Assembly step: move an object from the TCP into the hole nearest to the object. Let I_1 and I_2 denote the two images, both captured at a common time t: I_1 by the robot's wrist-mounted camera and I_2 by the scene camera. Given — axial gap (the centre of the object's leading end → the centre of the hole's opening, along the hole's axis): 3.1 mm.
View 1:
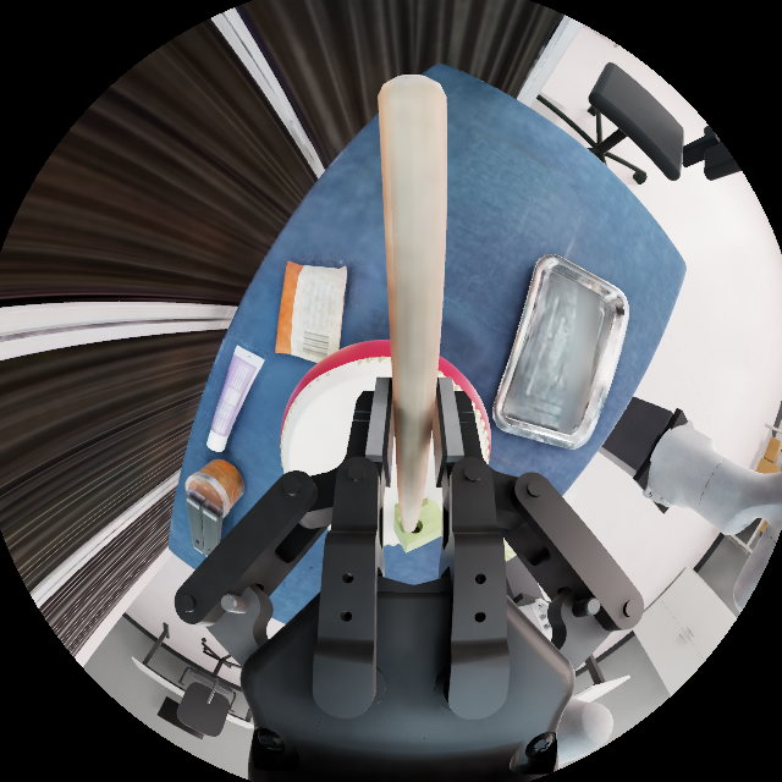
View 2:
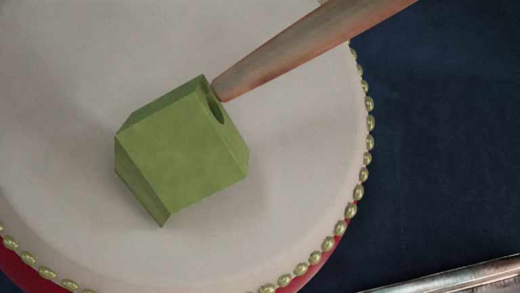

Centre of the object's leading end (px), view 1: [409, 527]
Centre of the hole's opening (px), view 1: [414, 525]
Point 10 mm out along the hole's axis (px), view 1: [415, 521]
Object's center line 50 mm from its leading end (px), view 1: [410, 499]
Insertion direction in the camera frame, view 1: [-0.01, 0.70, 0.72]
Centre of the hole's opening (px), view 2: [215, 108]
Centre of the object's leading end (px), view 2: [215, 93]
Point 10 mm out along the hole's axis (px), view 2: [239, 95]
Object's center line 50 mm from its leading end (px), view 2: [339, 19]
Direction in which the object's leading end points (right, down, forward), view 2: [-0.86, 0.49, 0.16]
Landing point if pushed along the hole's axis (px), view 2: [208, 97]
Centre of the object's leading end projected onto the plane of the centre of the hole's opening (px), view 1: [409, 528]
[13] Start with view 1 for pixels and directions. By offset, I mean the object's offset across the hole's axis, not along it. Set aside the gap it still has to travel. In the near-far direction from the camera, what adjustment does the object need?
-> Move it farther from the camera.
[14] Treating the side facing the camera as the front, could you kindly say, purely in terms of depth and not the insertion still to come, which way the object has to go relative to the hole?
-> Toward the back
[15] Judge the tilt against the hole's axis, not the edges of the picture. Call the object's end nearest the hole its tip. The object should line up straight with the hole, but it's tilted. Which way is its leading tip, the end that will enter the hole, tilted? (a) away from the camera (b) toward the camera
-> b
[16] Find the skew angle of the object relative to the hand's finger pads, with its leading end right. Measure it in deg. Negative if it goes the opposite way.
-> 0
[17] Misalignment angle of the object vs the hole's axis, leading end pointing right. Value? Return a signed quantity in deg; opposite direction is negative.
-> 4
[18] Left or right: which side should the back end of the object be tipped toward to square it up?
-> Right
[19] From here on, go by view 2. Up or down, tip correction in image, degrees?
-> Up 2°
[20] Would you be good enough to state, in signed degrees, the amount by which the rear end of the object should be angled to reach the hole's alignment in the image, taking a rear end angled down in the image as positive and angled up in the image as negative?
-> +2°
